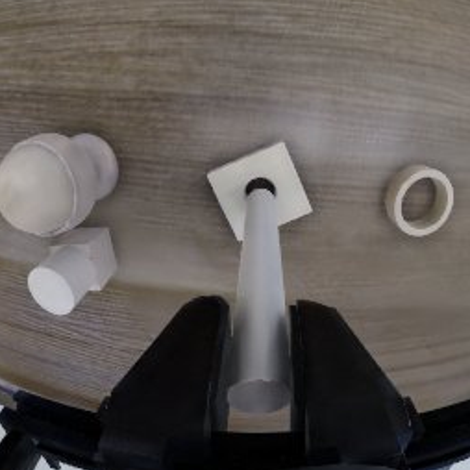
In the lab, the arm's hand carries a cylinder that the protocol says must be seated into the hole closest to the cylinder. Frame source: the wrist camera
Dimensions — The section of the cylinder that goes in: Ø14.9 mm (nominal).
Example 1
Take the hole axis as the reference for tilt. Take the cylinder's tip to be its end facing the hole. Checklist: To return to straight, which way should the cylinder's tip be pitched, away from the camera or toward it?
The tip should be pitched 5° away from the camera.
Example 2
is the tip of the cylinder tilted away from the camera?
no
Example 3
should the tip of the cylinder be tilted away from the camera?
yes
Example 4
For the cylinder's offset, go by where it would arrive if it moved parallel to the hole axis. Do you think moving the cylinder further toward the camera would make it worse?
No
